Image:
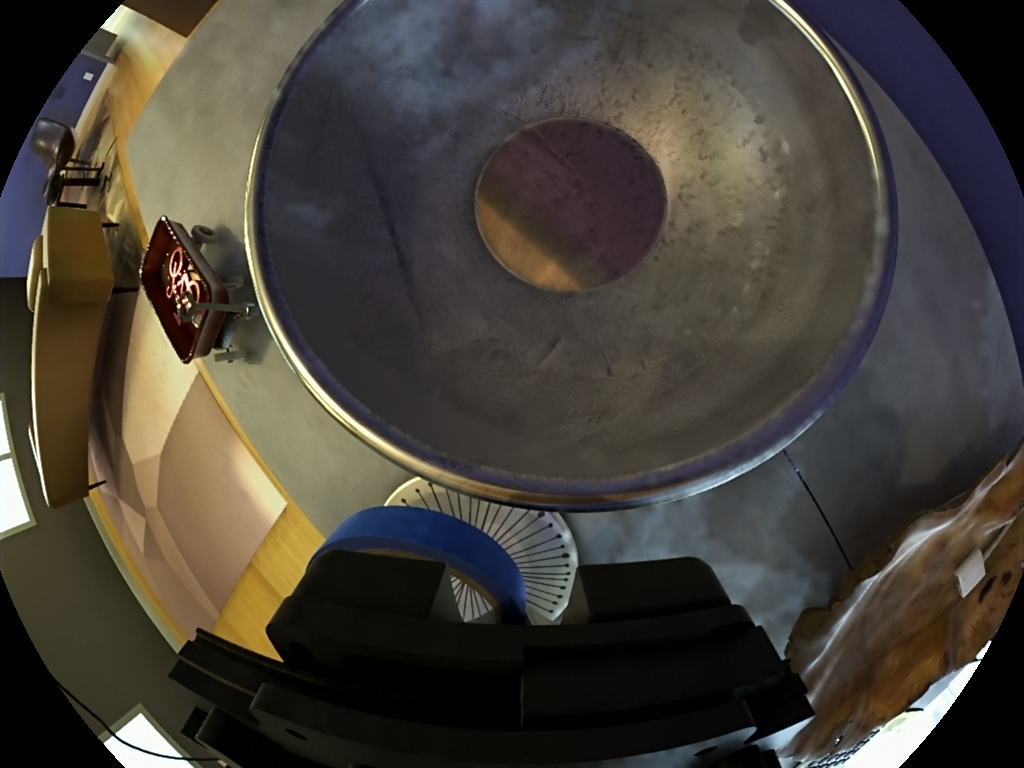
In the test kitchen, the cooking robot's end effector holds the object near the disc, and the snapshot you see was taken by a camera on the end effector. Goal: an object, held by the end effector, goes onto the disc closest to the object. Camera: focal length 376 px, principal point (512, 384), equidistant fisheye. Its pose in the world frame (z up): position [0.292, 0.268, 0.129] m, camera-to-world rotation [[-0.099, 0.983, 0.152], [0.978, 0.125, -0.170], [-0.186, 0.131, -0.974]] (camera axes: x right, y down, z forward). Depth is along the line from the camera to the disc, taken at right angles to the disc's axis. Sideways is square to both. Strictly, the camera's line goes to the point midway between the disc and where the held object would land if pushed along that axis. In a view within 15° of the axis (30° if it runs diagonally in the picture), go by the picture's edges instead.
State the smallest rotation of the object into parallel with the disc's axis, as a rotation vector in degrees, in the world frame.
[10, 0, 0]
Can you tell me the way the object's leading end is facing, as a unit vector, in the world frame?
[0.00, -0.17, -0.99]
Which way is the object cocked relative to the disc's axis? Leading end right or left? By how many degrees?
9° left
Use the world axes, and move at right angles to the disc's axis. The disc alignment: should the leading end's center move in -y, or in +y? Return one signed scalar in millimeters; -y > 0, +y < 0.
-15.6
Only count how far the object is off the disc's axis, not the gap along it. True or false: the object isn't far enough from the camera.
False
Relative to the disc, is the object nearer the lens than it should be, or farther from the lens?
Farther
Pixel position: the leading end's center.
(419, 595)
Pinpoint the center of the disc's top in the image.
(469, 567)
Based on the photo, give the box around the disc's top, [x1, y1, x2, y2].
[375, 471, 576, 639]
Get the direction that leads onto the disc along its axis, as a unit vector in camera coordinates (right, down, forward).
[0.19, -0.13, 0.97]
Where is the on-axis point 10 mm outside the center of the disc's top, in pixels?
(463, 578)
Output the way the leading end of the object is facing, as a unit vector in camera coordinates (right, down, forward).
[0.02, -0.15, 0.99]
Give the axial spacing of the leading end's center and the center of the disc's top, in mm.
25.0
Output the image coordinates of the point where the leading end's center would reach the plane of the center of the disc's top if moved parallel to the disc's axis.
(439, 566)
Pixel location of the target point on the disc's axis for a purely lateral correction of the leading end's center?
(453, 598)
